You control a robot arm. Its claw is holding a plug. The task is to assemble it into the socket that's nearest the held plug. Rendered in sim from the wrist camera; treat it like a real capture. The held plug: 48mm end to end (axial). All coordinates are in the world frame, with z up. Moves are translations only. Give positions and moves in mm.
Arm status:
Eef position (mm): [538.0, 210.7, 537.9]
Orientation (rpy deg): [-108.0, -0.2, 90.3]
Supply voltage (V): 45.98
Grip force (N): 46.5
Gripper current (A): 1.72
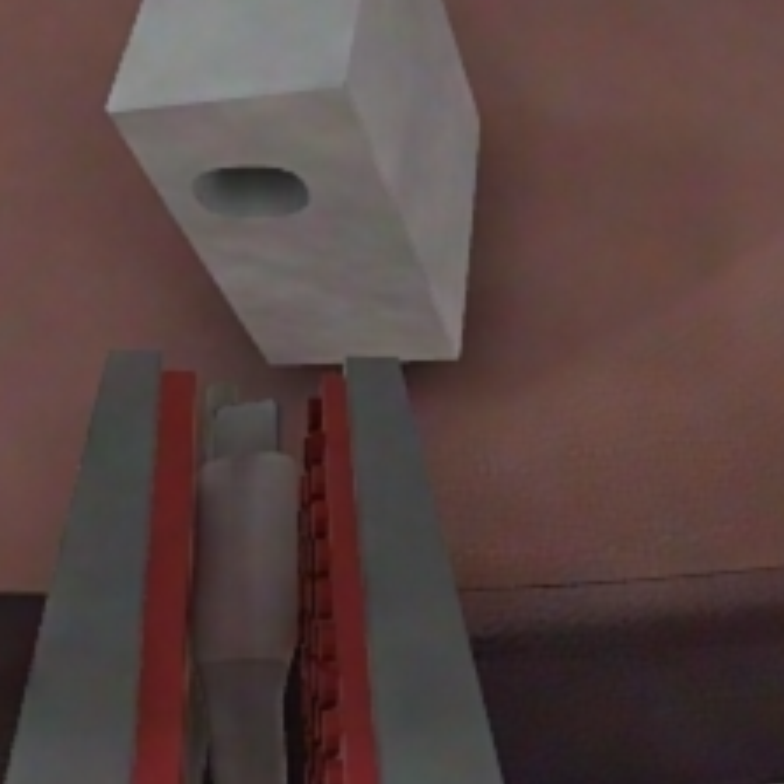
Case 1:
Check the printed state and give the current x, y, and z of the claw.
[538.0, 210.7, 537.9]
